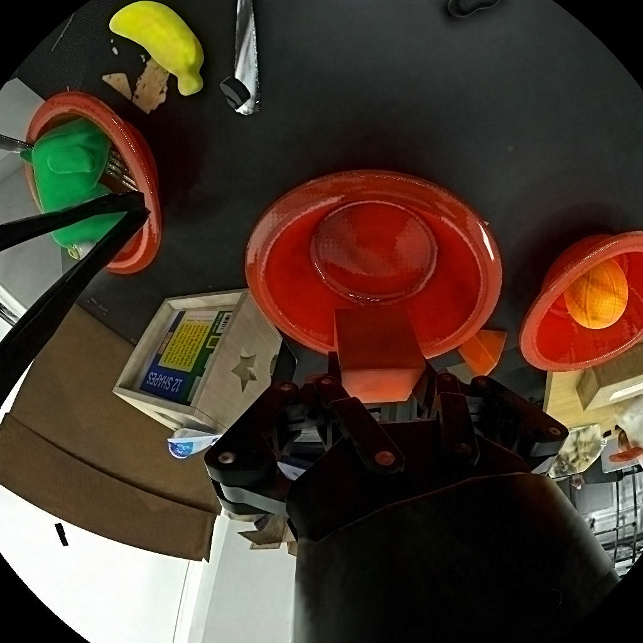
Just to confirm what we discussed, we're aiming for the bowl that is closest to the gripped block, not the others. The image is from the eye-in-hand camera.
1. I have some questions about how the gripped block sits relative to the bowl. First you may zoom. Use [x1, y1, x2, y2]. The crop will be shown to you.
[210, 80, 570, 440]
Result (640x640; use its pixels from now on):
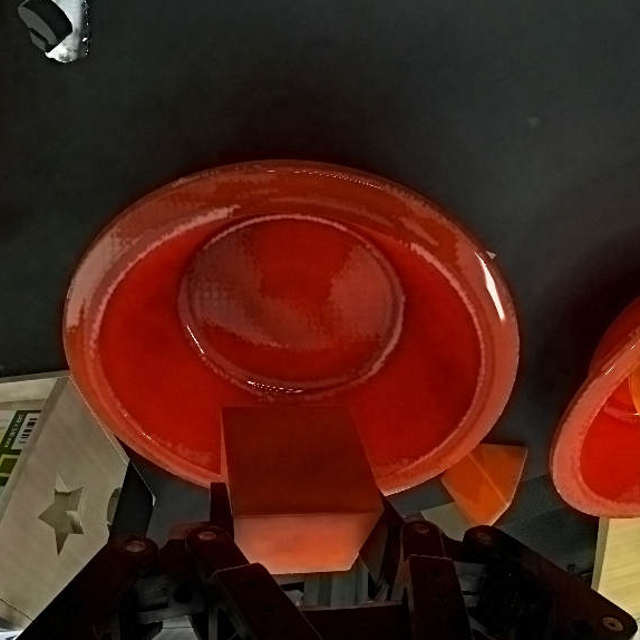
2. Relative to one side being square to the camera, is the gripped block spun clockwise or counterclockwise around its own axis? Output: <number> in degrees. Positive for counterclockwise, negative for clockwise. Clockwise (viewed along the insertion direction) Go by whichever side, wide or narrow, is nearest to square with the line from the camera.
-10
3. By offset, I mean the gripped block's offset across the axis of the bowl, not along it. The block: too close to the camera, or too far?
Too far
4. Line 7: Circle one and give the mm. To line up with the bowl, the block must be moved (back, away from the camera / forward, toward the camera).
Forward, toward the camera, 15 mm
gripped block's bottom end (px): (280,444)
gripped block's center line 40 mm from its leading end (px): (290,538)
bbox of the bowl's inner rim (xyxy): [95, 213, 482, 493]
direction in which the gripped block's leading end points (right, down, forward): [0.01, -0.78, 0.63]
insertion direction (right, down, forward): [0.18, -0.78, 0.60]
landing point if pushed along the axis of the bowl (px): (283,418)
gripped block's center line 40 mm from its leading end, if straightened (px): (270,537)
